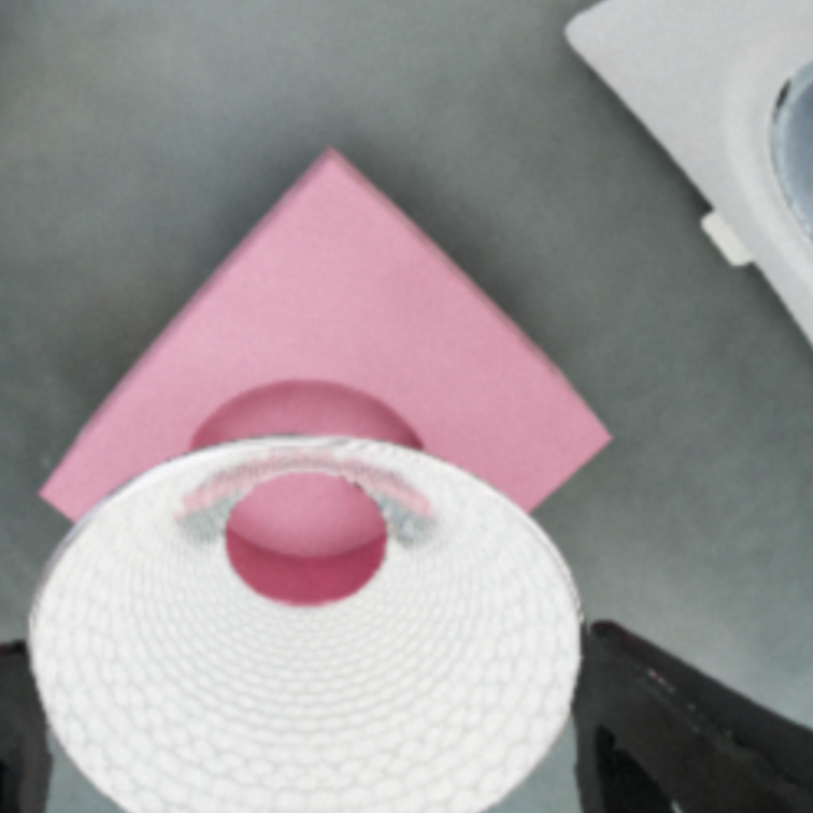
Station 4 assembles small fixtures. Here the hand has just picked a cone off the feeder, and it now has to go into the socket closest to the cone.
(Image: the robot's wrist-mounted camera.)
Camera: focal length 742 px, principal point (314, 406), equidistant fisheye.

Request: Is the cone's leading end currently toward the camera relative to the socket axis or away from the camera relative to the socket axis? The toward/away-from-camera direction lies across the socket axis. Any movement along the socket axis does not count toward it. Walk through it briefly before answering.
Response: Leading end at (306, 541), socket at (305, 500)
Gap along the axis ≈ 25.3 mm
Pushed straight in, it lands at (309, 472)
Its miss has a component of 28.3 px toward the camera
Scale that way ≈ 4.23 px/mm
Offset = 28.3 / 4.23 = 6.7 mm
Answer: toward
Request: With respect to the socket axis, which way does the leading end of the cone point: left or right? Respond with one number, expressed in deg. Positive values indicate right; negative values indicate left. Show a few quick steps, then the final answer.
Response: Leading end at (306, 541)
30 mm back along its center line: (306, 649)
If it were straight, that would be at (299, 659)
The difference has a component of 6.2 px right
At about 7.2 px/mm, that's 6.2 / 7.2 = 0.9 mm
Its back end leans asin(0.9 / 30) = 2° that way, so its leading end points left
Answer: -2
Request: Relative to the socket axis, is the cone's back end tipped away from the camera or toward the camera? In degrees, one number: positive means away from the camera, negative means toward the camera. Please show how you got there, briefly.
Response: If it were straight, the cone would be seen about 34° from end-on
It's seen about 30° from end-on
Its back end leans 34 - 30 = 4° toward the camera, so its leading end points away from the camera
Answer: -4
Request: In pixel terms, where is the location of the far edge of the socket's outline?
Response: (300, 602)
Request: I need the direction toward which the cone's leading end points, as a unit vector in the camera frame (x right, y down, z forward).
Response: [-0.01, -0.34, 0.94]
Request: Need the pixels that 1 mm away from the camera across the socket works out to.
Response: 4.1
